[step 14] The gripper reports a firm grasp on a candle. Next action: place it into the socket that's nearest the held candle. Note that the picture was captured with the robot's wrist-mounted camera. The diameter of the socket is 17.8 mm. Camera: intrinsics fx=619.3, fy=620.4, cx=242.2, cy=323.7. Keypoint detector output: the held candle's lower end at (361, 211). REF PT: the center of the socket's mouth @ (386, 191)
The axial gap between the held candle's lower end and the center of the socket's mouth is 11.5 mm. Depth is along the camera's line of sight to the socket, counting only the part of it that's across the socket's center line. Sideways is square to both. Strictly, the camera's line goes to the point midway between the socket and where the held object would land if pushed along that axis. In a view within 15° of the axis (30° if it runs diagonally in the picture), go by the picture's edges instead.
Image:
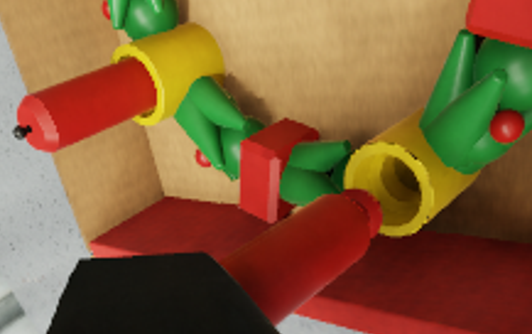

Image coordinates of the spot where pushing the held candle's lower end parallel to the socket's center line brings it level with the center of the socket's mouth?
(388, 191)
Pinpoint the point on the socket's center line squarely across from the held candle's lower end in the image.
(359, 211)
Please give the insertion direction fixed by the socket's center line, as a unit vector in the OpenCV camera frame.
[0.65, -0.52, 0.56]
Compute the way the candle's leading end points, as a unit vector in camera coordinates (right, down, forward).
[0.63, -0.48, 0.61]
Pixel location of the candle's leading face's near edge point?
(379, 197)
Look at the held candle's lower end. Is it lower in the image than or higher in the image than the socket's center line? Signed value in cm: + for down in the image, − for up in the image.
0.03
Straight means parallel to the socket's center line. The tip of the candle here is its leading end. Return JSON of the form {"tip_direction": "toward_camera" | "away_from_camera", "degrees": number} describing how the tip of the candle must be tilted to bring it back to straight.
{"tip_direction": "toward_camera", "degrees": 4}
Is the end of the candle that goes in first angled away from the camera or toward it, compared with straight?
away
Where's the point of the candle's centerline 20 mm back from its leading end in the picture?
(312, 247)
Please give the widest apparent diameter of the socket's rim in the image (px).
78
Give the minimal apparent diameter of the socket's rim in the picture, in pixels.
63
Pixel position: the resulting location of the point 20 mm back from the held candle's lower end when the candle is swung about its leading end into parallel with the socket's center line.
(310, 250)
